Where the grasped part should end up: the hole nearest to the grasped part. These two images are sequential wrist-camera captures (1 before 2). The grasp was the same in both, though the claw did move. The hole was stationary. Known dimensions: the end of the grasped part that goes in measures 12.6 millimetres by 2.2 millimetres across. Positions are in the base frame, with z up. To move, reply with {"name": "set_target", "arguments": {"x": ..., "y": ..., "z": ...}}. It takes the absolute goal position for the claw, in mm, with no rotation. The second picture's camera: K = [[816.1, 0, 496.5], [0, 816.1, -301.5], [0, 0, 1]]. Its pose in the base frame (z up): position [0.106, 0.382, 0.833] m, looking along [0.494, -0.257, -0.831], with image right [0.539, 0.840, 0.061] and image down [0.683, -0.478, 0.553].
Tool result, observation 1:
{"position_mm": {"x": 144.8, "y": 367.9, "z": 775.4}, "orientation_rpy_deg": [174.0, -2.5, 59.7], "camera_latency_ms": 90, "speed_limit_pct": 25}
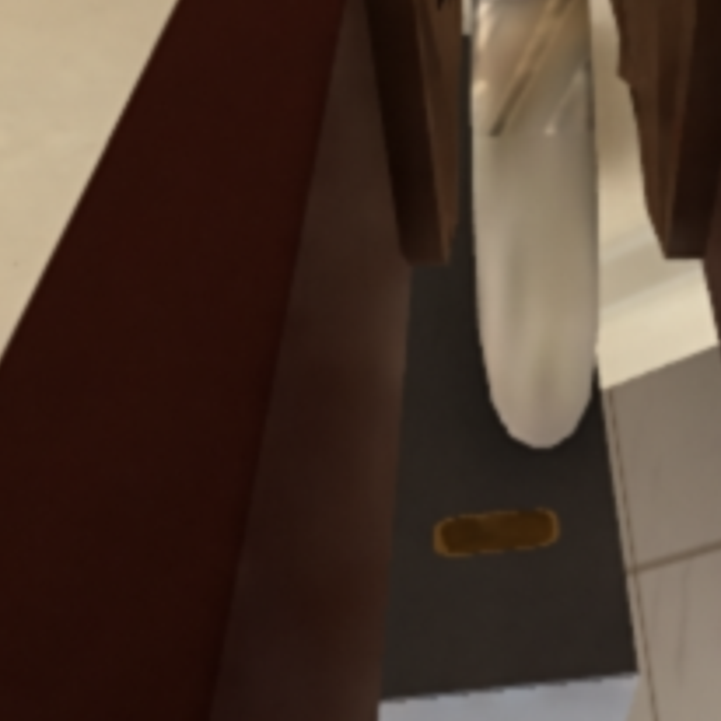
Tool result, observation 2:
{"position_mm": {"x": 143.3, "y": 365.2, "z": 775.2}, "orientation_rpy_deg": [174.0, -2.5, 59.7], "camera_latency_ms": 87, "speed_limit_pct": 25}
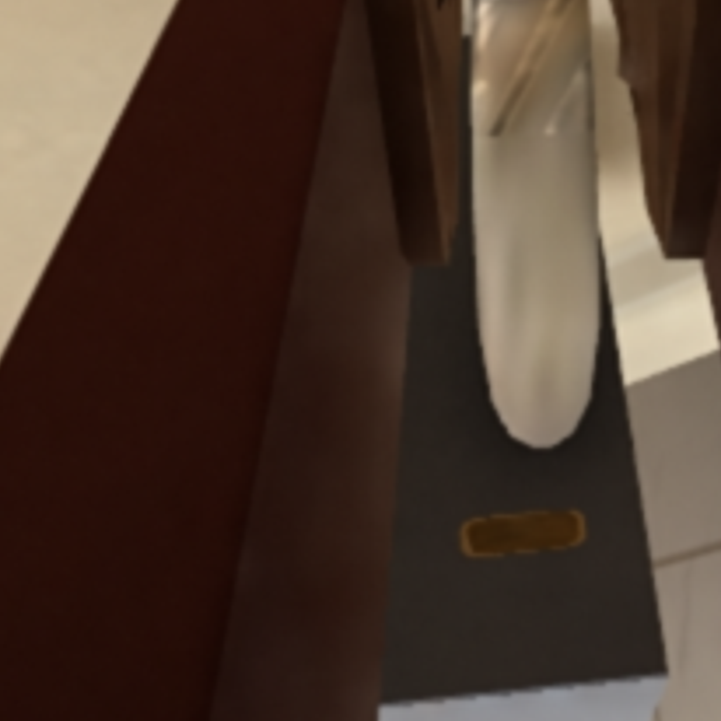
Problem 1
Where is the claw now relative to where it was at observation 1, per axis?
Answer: {"x": -1.5, "y": -2.7, "z": -0.2}
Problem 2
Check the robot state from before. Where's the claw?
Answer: {"x": 143.3, "y": 365.2, "z": 775.2}
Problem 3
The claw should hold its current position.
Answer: {"name": "set_target", "arguments": {"x": 143.3, "y": 365.2, "z": 775.2}}
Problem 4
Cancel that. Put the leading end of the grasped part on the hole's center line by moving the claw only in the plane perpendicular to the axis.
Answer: {"name": "set_target", "arguments": {"x": 141.8, "y": 362.7, "z": 778.5}}
